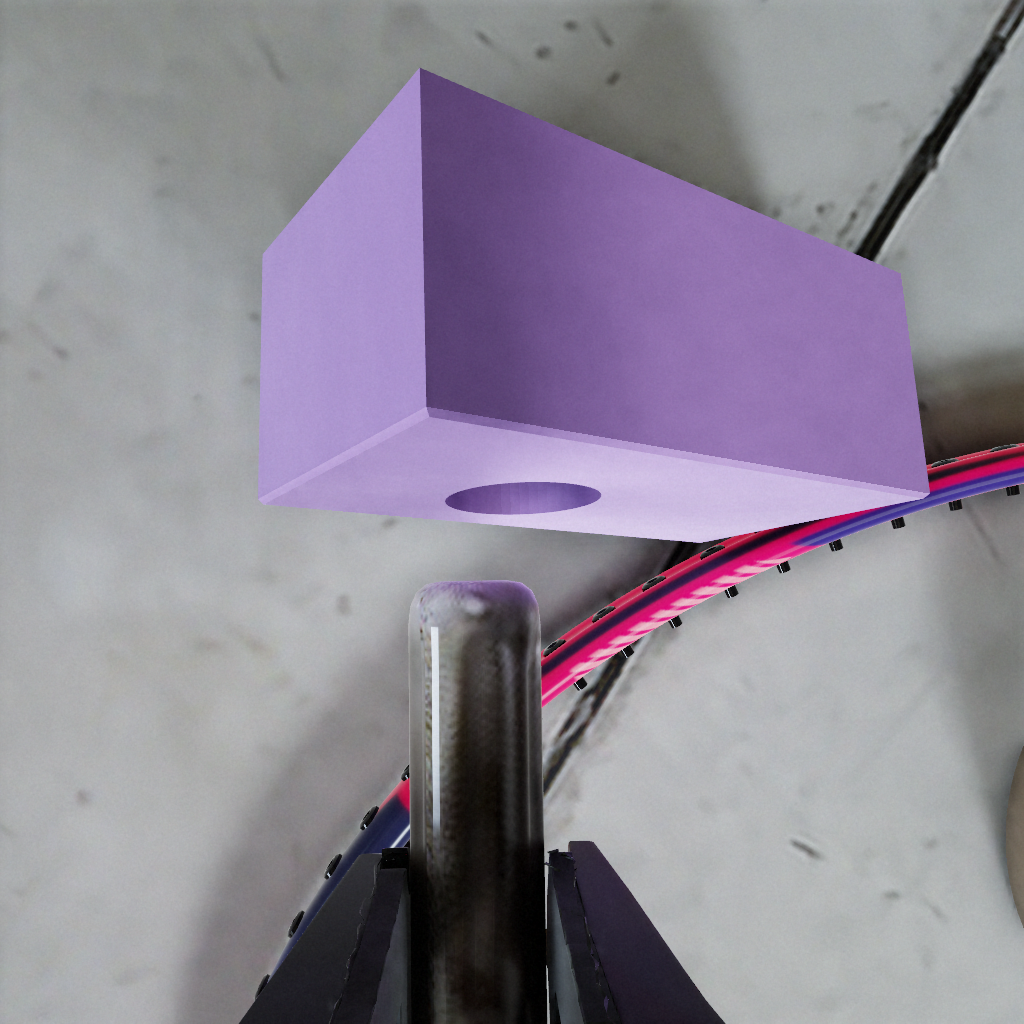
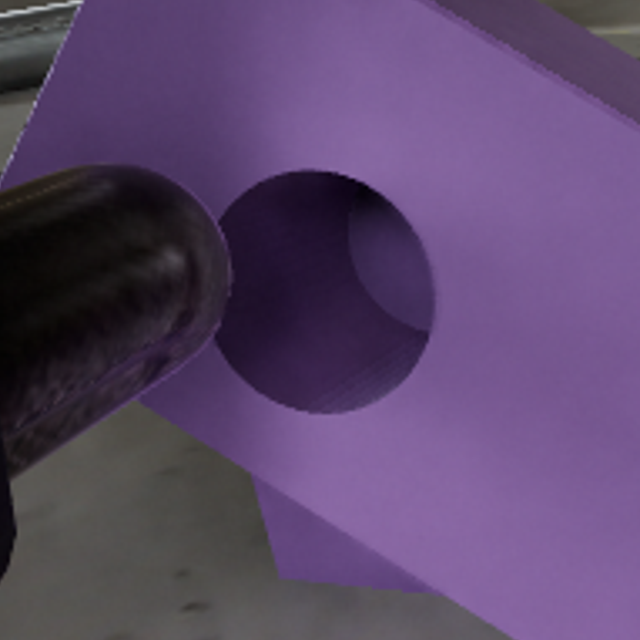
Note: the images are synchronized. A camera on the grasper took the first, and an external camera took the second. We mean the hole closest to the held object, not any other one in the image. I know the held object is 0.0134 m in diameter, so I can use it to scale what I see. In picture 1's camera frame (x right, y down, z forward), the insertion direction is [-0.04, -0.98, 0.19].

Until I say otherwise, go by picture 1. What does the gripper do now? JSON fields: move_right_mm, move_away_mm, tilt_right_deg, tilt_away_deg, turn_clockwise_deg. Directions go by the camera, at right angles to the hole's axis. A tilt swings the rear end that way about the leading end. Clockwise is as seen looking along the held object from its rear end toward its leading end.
{"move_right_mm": 5.5, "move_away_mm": 4.7, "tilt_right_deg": 1, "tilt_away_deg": -7, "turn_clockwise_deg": 0}
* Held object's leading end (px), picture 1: (474, 580)
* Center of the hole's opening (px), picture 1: (523, 499)
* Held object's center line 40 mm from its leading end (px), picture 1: (479, 986)
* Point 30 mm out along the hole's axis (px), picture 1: (534, 784)
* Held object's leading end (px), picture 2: (152, 255)
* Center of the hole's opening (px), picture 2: (316, 293)
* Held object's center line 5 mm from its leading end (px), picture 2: (99, 282)
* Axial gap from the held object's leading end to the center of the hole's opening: 9.3 mm
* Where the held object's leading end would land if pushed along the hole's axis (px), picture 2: (234, 231)
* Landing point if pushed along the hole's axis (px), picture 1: (471, 492)
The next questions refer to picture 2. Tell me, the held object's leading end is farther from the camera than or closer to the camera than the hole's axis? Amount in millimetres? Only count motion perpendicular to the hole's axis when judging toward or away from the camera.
Farther, 4.1 mm
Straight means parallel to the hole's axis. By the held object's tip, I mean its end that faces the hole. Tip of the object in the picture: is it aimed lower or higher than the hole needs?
higher
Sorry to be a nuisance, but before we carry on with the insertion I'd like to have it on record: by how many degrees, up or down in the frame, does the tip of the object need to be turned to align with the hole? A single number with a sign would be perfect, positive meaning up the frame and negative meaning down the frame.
-7°
